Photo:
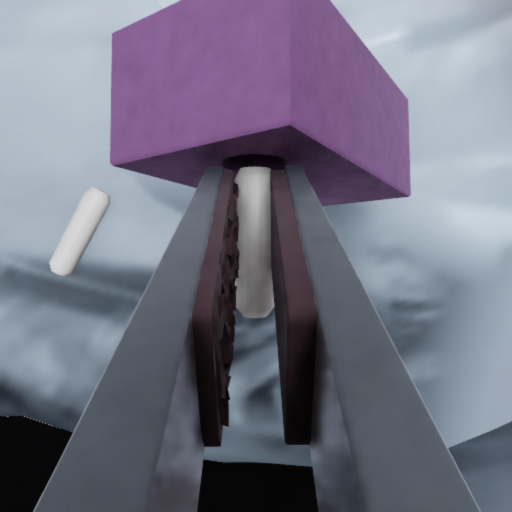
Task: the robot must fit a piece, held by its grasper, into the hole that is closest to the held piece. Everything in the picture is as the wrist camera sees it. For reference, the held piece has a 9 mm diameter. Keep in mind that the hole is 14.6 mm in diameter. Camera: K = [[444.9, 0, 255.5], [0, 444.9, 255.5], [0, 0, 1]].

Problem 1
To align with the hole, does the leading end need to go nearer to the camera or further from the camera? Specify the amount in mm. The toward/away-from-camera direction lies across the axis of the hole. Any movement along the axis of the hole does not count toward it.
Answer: 0.0 mm

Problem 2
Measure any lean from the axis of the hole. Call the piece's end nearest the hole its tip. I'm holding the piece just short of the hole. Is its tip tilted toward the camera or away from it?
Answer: Toward the camera.

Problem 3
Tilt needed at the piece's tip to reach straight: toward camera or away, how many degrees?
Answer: Away, 6.5°
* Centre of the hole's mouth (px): (254, 164)
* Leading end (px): (255, 166)
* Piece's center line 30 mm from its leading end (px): (255, 303)
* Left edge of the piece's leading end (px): (237, 166)
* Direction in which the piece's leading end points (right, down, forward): [0.00, -1.00, -0.05]
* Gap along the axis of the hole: 0.6 mm
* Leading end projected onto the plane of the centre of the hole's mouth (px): (255, 164)
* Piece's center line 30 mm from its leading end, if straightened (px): (255, 305)
